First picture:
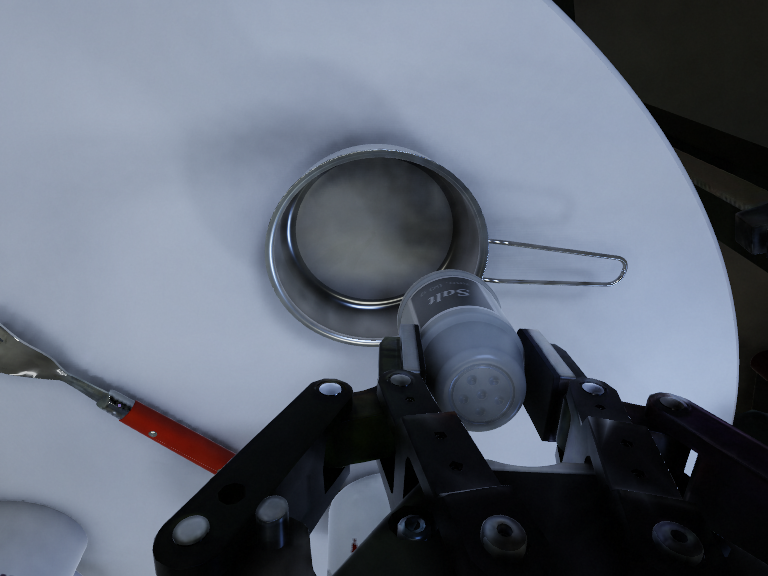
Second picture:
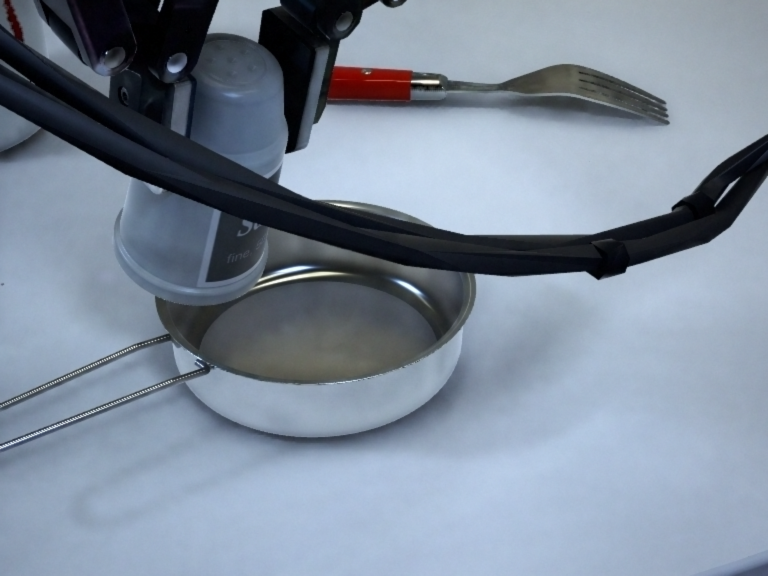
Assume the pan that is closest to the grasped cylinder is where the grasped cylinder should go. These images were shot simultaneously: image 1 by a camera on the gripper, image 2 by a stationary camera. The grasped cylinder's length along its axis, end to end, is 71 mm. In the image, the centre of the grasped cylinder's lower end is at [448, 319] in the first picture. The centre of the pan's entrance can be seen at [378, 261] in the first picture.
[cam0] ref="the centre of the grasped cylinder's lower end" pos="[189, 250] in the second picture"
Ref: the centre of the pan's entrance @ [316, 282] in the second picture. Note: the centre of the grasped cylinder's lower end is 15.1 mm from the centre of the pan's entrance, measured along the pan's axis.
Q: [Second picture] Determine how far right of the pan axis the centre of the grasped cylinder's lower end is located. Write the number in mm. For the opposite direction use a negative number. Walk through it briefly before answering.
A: Leading end at [189, 250], pan at [316, 282]
Gap along the axis ≈ 15.1 mm
Pushed straight in, it lands at [194, 291]
Its miss has a component of 122.7 px left
Scale that way ≈ 3.27 px/mm
Offset = 122.7 / 3.27 = 37.5 mm
Final answer: -37.5

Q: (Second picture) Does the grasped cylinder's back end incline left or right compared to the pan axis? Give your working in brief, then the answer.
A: Leading end at [189, 250]
50 mm back along its center line: [218, 123]
If it were straight, that would be at [173, 98]
The difference has a component of 43.7 px right
At about 3.69 px/mm, that's 43.7 / 3.69 = 11.8 mm
Its back end leans asin(11.8 / 50) = 14° that way, so its leading end points left
Final answer: Right

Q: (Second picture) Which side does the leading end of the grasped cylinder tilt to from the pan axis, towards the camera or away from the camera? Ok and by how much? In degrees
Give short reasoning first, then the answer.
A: If it were straight, the grasped cylinder would be seen about 57° from end-on
It's seen about 45° from end-on
Its back end leans 57 - 45 = 12° towards the camera, so its leading end points away from the camera
Final answer: Away, 12°
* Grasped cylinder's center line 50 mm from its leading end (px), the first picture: [468, 365]
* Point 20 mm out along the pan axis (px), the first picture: [381, 285]
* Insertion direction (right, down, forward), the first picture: [-0.07, -0.54, 0.84]
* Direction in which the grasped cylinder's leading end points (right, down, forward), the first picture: [-0.01, -0.25, 0.97]
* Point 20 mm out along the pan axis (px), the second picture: [314, 227]
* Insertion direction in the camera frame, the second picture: [0.00, 0.82, 0.58]
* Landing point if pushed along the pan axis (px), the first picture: [442, 299]
